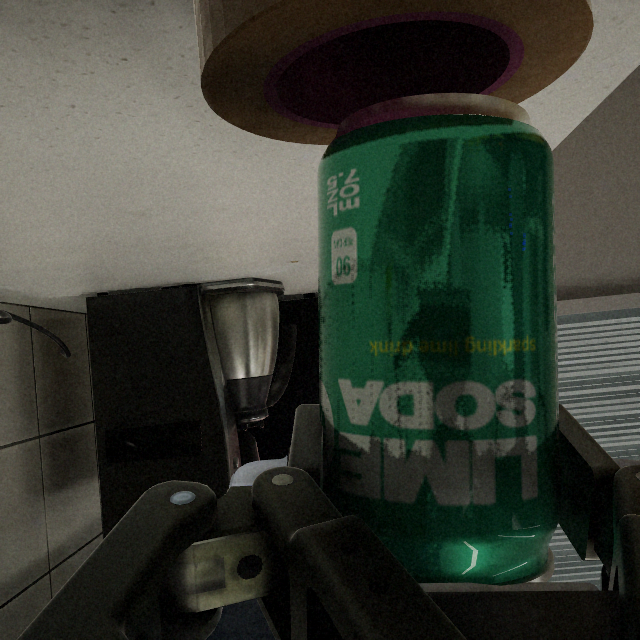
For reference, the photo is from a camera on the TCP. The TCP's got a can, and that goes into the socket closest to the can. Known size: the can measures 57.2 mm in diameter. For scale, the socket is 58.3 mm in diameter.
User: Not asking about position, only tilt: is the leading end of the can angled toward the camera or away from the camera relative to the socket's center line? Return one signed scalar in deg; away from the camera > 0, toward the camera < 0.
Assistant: -1
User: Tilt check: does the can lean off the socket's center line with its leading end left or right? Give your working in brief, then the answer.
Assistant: Leading end at [430, 127]
50 mm back along its center line: [433, 328]
If it were straight, that would be at [453, 326]
The difference has a component of 19.1 px left
At about 4.13 px/mm, that's 19.1 / 4.13 = 4.6 mm
Its back end leans asin(4.6 / 50) = 5° that way, so its leading end points right
Answer: Right
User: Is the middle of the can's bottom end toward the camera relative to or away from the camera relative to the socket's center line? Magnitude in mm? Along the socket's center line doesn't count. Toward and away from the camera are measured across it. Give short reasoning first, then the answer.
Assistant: Leading end at [430, 127], socket at [390, 82]
Gap along the axis ≈ 13.5 mm
Pushed straight in, it lands at [425, 75]
Its miss has a component of 0.5 px toward the camera
Scale that way ≈ 1.64 px/mm
Offset = 0.5 / 1.64 = 0.3 mm
Answer: Toward, 0.3 mm
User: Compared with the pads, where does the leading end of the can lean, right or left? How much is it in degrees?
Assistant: 0 deg
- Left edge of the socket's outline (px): [279, 101]
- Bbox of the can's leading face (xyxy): [336, 91, 529, 155]
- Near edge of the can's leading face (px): [429, 92]
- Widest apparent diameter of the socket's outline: 236 px
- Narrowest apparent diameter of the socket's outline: 98 px
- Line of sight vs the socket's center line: 67 deg
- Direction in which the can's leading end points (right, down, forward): [-0.01, -1.00, 0.02]
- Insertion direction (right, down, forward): [-0.10, -0.99, 0.05]
